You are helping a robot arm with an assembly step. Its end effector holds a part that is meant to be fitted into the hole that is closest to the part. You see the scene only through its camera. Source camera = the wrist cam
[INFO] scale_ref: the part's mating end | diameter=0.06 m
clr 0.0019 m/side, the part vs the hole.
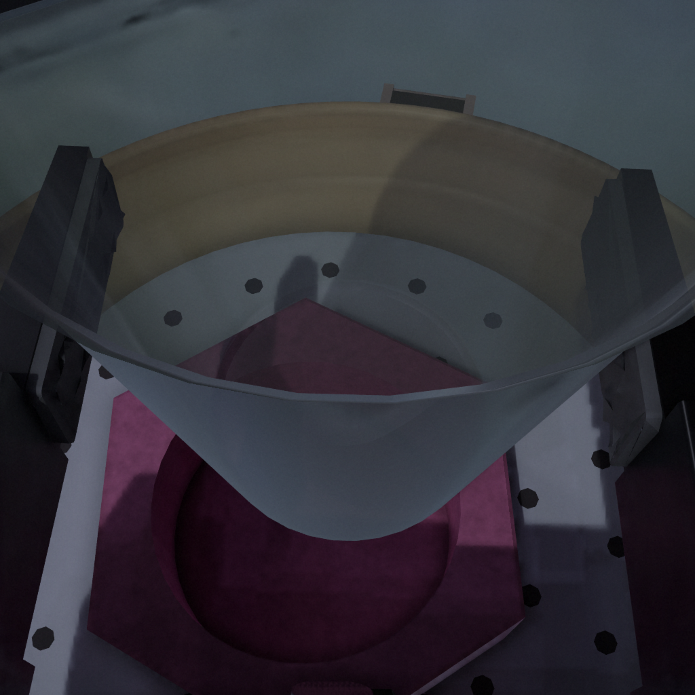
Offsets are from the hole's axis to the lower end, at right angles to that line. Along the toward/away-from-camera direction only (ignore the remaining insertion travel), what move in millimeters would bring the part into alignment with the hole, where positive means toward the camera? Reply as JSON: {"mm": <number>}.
{"mm": 15.3}
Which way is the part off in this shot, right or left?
It's off to the right.
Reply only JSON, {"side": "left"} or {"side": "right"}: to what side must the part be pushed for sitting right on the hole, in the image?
{"side": "left"}
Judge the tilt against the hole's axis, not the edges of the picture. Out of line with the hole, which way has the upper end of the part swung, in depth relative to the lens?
Toward the lens
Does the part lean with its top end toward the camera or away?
toward
